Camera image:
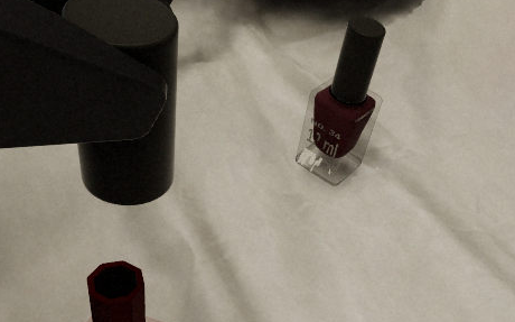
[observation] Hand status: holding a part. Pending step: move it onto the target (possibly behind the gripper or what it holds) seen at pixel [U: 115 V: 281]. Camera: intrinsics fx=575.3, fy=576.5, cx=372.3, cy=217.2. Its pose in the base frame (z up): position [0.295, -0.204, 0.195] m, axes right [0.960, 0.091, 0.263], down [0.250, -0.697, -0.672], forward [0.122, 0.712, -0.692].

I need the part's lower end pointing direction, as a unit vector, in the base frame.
[0.00, 0.01, -1.00]

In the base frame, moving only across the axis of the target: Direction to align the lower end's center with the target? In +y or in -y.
-y

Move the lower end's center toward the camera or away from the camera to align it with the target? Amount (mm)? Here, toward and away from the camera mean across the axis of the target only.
toward, 1.1 mm

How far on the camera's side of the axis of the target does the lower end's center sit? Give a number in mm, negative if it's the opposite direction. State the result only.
-1.1

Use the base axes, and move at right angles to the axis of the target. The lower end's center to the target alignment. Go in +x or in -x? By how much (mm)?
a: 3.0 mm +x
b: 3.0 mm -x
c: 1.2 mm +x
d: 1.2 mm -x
b

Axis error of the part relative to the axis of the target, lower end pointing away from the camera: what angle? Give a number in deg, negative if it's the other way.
0

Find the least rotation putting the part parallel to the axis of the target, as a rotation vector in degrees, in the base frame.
[0, 0, 0]

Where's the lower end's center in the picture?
(129, 175)

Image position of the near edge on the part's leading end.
(131, 206)

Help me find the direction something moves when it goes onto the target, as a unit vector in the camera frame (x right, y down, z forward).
[-0.26, 0.67, 0.69]

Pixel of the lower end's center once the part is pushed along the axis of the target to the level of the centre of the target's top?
(133, 276)

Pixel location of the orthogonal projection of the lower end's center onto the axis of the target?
(108, 179)
